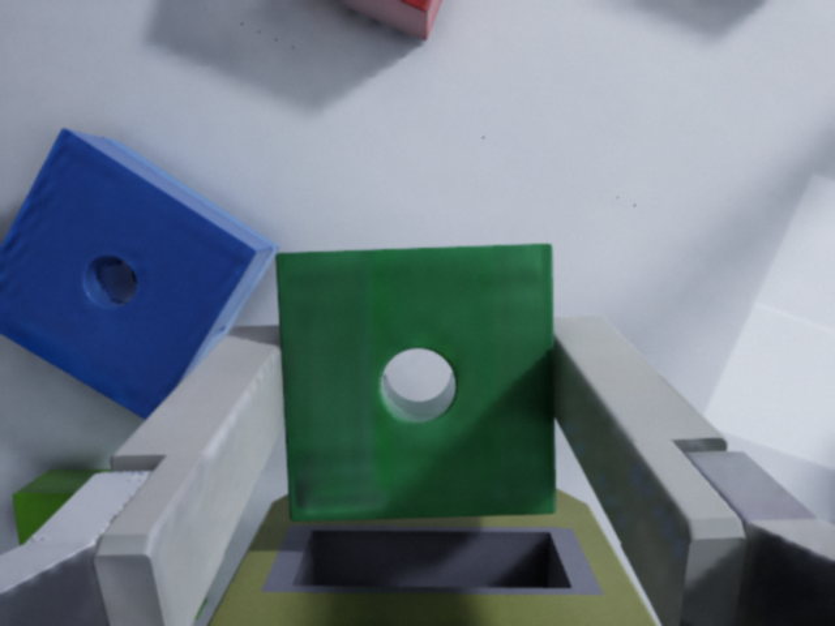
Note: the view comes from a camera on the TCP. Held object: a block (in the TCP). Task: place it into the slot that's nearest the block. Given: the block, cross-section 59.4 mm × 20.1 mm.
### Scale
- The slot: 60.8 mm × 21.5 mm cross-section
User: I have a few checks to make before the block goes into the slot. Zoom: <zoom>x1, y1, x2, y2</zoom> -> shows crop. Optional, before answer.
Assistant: <zoom>240, 106, 760, 626</zoom>
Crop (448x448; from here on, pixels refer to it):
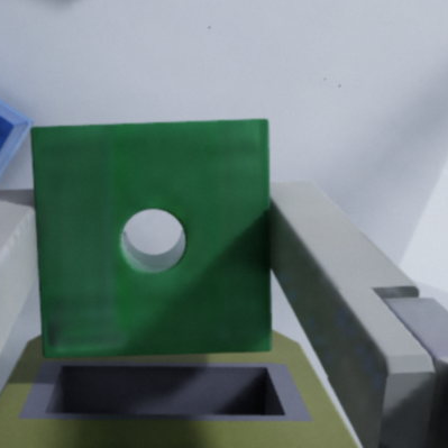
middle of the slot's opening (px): (164, 388)
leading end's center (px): (157, 339)
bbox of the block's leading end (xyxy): [42, 321, 272, 358]
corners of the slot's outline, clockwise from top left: (61, 365), (266, 367), (285, 415), (44, 413)
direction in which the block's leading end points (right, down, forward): [0.03, 1.00, 0.08]
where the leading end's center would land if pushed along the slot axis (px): (157, 378)
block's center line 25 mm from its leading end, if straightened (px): (157, 253)
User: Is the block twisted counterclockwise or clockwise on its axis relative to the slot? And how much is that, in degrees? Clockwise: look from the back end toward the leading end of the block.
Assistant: 0°
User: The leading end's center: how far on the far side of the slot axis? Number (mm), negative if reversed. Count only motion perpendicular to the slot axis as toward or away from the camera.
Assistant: +4.4
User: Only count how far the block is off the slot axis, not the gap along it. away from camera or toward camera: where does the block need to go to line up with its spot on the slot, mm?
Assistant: toward camera, 4.4 mm
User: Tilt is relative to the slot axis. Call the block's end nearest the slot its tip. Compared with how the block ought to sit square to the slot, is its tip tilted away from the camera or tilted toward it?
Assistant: Toward it
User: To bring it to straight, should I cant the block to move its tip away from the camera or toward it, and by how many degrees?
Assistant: Tip away from the camera, 5°
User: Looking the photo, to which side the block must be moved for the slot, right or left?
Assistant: Right
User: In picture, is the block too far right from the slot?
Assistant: No
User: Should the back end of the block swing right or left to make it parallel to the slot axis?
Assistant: right
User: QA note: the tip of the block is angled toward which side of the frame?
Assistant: Right
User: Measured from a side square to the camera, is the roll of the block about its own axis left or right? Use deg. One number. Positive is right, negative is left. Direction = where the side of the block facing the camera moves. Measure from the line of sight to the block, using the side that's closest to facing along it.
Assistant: -1
